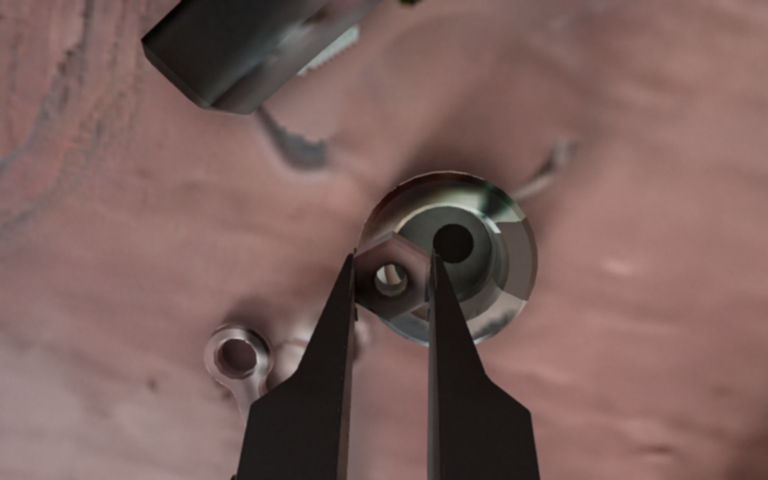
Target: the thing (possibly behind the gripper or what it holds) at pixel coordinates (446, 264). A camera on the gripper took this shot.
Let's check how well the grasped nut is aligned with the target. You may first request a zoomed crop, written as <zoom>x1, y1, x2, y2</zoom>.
<zoom>190, 40, 560, 410</zoom>
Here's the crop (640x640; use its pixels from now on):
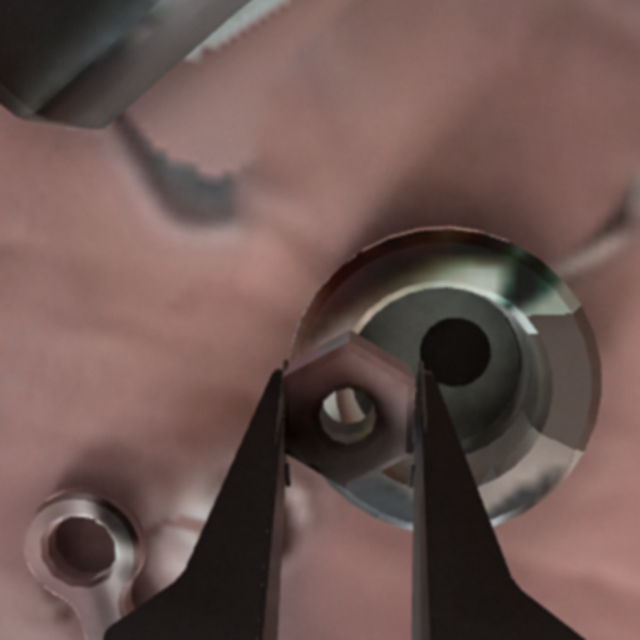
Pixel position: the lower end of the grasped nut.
(348, 397)
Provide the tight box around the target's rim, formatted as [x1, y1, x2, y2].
[338, 283, 549, 488]
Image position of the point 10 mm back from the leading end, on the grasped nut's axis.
(347, 418)
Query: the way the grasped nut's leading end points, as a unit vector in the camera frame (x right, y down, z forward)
[0.02, -0.16, 0.99]
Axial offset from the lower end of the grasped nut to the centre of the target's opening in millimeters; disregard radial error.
Unclear from nearly end-on: probably 0 to 9 mm. A look from the side would settle it.
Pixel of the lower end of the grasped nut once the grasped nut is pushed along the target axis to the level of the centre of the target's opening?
(351, 387)
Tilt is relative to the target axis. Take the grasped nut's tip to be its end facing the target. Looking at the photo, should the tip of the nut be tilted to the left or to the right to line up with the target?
To the right.
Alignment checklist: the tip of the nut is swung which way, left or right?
left
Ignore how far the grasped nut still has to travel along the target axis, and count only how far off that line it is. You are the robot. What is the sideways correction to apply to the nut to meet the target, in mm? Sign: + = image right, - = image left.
+11 mm
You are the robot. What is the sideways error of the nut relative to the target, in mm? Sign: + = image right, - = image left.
-11 mm
